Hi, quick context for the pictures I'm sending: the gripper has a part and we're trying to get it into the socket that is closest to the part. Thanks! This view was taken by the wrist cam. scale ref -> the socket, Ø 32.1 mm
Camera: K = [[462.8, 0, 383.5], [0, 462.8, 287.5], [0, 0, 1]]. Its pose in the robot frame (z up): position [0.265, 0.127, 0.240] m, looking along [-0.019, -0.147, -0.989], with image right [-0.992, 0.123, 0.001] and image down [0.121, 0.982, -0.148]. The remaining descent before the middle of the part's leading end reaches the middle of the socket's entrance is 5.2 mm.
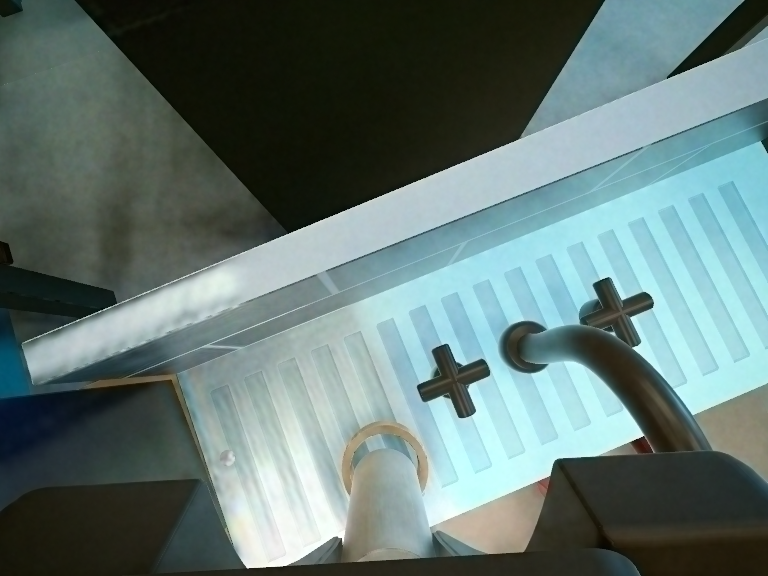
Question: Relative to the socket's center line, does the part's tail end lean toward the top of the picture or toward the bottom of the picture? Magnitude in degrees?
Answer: 6° down
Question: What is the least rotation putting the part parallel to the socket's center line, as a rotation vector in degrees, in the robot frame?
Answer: [6, 0, 0]
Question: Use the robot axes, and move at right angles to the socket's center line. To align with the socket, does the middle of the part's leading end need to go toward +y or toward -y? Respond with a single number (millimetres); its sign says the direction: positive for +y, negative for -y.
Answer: -3.5
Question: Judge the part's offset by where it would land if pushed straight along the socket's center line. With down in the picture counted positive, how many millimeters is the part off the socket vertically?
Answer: 3.6 mm
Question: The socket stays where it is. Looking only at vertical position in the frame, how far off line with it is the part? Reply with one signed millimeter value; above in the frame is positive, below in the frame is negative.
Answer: -3.6 mm
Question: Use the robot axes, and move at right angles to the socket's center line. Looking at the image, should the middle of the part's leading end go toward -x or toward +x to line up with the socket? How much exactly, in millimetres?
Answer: 0.4 mm -x
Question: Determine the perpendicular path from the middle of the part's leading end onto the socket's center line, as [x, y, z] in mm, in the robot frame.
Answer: [-0.4, -3.5, 0.0]
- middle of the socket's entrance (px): (385, 469)
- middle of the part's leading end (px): (385, 480)
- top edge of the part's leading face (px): (385, 447)
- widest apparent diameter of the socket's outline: 73 px
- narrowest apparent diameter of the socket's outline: 69 px
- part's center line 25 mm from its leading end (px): (386, 504)
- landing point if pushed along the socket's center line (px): (385, 477)
